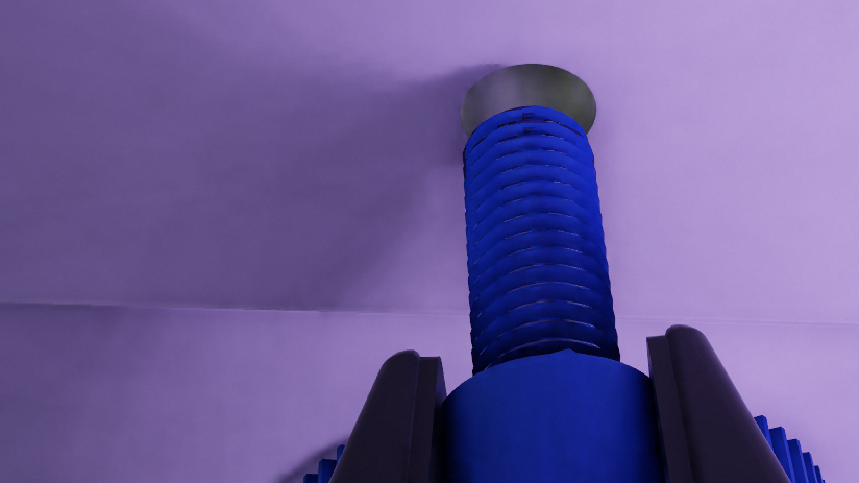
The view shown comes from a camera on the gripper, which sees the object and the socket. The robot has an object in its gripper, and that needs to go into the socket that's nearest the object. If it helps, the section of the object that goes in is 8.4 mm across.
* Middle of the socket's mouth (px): [528, 115]
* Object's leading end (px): [527, 152]
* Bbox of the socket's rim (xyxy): [461, 65, 595, 160]
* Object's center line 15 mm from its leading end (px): [545, 343]
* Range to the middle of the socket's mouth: 9.8 cm
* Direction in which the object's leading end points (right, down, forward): [-0.08, -0.69, 0.72]
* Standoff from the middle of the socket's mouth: 5.3 mm
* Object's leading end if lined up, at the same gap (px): [533, 172]
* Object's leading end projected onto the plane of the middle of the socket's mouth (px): [523, 95]
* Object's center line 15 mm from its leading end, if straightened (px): [543, 344]
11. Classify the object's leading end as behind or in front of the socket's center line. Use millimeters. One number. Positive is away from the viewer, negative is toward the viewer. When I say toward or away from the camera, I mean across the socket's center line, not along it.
-1.9
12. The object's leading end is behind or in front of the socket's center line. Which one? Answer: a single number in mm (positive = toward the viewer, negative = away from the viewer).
1.9
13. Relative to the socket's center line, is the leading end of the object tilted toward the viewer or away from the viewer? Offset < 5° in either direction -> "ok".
ok
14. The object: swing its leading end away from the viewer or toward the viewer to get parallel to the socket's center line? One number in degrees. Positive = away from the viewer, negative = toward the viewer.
-1
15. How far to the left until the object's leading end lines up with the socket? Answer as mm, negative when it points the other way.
-0.2
